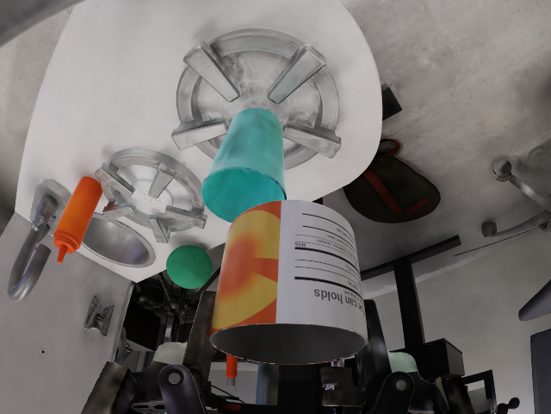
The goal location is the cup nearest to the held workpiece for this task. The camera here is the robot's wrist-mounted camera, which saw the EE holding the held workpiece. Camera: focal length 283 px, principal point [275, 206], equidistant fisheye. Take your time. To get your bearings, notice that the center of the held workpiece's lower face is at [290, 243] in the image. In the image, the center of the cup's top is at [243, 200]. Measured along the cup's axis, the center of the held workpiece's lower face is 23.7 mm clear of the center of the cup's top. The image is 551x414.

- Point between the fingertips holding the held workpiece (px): [289, 300]
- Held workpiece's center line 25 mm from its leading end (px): [289, 286]
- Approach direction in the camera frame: [0.06, -0.77, 0.64]
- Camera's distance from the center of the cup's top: 15.7 cm
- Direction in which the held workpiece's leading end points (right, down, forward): [0.05, -0.72, 0.69]
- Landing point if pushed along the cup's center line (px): [291, 207]
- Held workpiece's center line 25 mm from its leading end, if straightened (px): [289, 288]
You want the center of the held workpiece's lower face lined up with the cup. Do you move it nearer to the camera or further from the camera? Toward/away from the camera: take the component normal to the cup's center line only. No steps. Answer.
Nearer
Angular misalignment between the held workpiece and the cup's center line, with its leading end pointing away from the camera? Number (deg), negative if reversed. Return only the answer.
4
